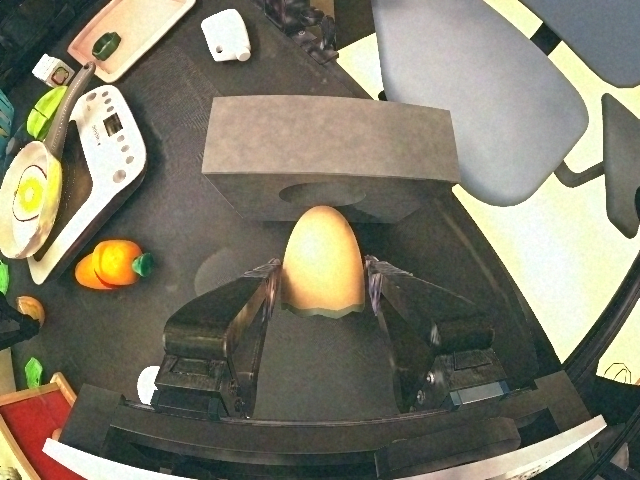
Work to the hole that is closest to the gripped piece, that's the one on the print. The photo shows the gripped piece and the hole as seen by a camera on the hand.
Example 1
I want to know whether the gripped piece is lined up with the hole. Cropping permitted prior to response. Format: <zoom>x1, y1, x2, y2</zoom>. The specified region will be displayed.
<zoom>210, 140, 410, 340</zoom>
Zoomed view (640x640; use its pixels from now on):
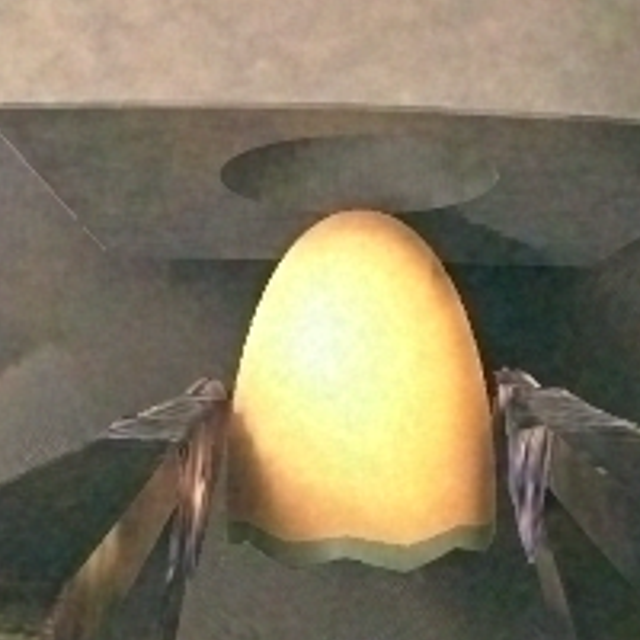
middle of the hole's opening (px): [358, 180]
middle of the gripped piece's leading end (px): [360, 210]
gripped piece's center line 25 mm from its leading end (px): [360, 370]
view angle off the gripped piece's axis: 85 degrees
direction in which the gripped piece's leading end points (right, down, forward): [0.00, -1.00, -0.03]
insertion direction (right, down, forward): [0.01, -0.99, 0.14]
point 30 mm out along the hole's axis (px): [357, 377]
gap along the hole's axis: 3 mm
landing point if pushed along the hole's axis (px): [360, 189]
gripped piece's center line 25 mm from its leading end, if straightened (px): [359, 370]

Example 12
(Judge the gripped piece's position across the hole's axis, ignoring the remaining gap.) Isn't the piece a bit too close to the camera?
No

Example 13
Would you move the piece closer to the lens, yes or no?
Yes

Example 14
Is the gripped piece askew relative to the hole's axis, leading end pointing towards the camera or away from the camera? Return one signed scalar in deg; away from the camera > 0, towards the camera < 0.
-10

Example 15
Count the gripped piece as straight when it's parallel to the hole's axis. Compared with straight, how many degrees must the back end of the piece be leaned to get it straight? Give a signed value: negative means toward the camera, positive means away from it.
-10°
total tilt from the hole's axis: 10 degrees
